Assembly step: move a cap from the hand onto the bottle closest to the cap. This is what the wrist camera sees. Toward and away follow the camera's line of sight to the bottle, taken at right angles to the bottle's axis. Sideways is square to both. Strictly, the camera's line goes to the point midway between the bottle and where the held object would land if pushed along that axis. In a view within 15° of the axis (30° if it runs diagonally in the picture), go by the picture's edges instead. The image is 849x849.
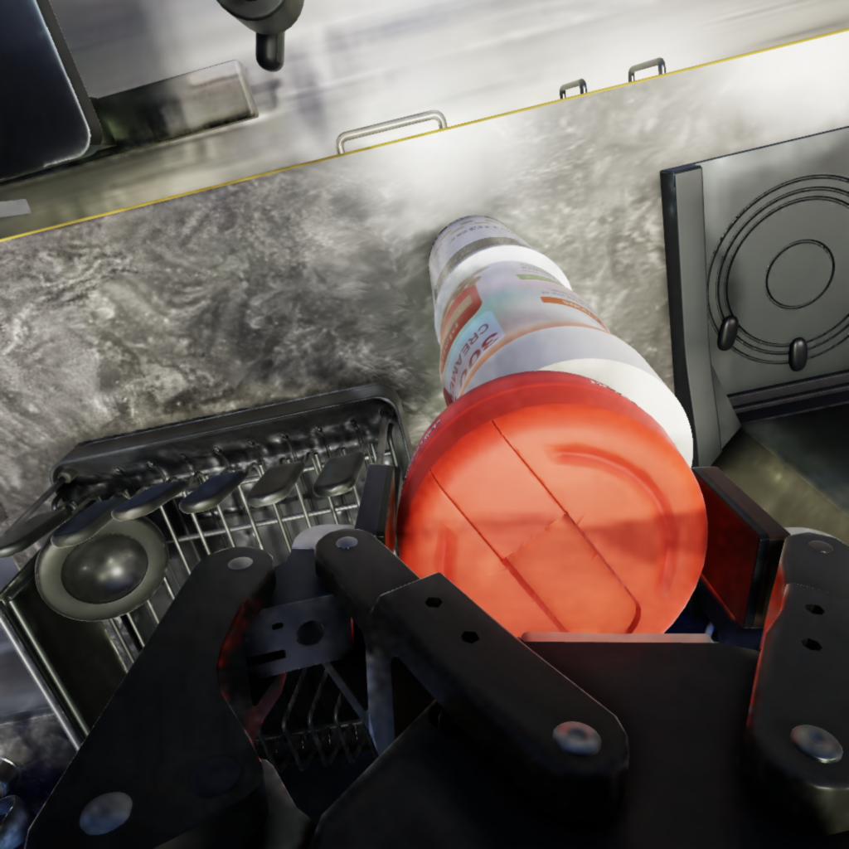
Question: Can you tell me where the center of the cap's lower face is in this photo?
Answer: (533, 503)
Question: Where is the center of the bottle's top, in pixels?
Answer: (576, 472)
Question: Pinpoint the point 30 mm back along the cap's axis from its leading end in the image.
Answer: (555, 559)
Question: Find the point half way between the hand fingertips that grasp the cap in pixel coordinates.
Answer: (533, 486)
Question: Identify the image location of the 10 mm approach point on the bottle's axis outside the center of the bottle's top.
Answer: (585, 489)
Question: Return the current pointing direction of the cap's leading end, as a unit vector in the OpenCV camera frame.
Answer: [0.00, -0.31, 0.95]
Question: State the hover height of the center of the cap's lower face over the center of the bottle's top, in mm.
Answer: 8.1 mm
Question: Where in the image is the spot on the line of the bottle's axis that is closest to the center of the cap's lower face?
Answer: (583, 486)
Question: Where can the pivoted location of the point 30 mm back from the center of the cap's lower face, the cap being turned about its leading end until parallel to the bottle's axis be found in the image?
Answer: (556, 570)
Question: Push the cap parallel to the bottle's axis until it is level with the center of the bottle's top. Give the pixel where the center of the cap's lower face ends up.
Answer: (528, 488)
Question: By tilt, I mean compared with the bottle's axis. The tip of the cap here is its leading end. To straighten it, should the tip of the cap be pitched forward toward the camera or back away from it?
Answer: The tip should be pitched forward toward the camera.
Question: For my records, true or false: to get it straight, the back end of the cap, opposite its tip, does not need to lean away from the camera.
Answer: False
